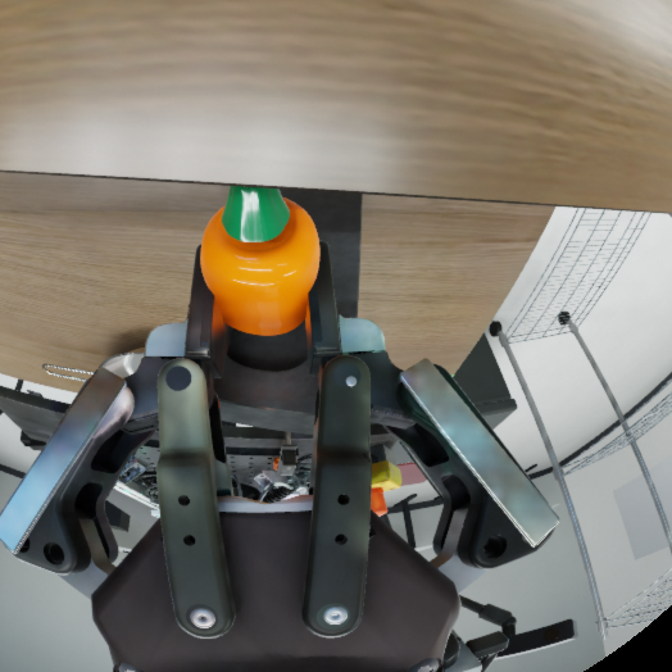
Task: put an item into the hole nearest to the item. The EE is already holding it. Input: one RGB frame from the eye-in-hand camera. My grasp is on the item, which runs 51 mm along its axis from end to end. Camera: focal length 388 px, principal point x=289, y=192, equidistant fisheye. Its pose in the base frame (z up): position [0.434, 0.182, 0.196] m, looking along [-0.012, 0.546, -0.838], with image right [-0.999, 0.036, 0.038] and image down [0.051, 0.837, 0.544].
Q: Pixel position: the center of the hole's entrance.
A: x=269, y=332

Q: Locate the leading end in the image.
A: x=264, y=294

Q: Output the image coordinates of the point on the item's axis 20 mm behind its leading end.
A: x=259, y=259

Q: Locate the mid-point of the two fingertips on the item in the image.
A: x=262, y=260

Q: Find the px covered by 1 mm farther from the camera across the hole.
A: 2.1

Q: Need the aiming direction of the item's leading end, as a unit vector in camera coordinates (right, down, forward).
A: [0.01, 0.71, 0.70]

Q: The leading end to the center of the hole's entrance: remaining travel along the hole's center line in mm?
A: 25 mm

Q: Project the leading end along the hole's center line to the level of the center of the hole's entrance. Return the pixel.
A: x=269, y=338

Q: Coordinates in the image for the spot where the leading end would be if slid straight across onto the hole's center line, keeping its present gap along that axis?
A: x=264, y=288

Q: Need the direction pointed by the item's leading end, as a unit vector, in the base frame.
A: [0.01, 0.98, -0.20]

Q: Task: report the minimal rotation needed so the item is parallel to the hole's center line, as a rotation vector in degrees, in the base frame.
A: [12, 0, 1]

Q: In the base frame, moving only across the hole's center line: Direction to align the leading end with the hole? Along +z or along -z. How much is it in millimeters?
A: 3 mm -z

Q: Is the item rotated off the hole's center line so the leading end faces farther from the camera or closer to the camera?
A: farther

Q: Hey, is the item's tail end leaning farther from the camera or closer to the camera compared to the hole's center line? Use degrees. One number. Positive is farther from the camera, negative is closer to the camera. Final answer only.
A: -12

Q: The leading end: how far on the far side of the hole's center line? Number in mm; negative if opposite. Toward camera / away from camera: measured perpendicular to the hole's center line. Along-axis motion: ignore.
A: -3

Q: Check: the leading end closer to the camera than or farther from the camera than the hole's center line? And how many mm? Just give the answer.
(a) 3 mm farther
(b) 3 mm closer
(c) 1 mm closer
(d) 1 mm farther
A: b

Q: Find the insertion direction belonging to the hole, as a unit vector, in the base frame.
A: [0.00, 1.00, 0.00]

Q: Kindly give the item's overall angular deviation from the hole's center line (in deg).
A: 12
